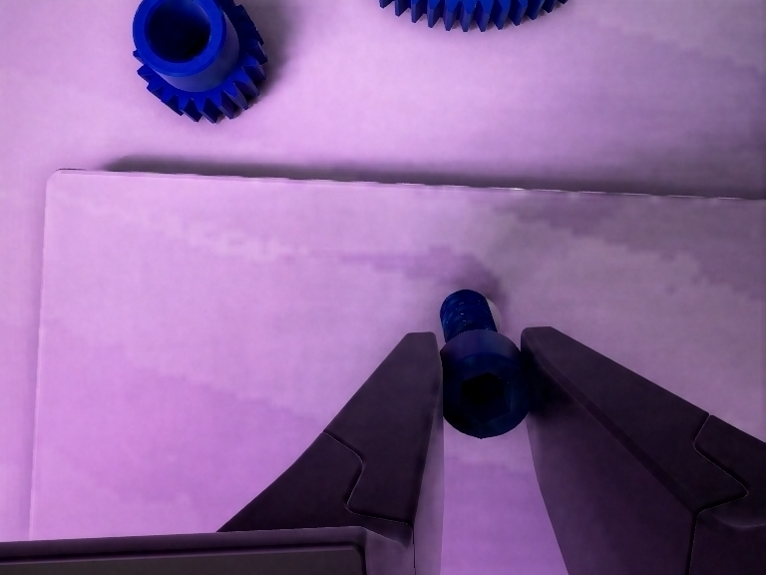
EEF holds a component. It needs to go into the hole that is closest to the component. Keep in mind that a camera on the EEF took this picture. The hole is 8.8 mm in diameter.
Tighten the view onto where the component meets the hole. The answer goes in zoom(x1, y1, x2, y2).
zoom(310, 170, 530, 390)
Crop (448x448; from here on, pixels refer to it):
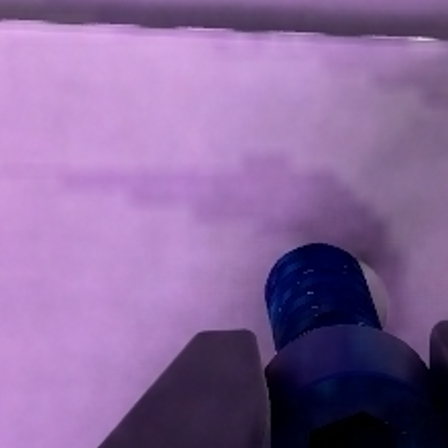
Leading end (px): (314, 287)
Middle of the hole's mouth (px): (331, 307)
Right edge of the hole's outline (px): (386, 307)
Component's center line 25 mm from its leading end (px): (349, 435)
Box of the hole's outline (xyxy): [277, 253, 385, 361]
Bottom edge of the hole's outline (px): (331, 362)
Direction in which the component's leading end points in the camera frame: [0.00, -0.37, 0.93]
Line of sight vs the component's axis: 24°
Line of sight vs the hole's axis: 5°

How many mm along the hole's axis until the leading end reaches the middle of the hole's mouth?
Can't tell exactly from nearly end-on: roughly 0 to 11 mm. A side view would settle it.
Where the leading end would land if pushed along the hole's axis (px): (311, 286)

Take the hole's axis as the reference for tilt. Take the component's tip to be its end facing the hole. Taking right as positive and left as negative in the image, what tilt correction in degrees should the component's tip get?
2°

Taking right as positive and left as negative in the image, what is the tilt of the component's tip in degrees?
-2°

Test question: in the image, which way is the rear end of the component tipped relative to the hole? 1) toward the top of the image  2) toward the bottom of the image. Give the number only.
2

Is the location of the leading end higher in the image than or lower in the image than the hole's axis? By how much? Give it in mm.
Higher, 2 mm
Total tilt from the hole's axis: 22°
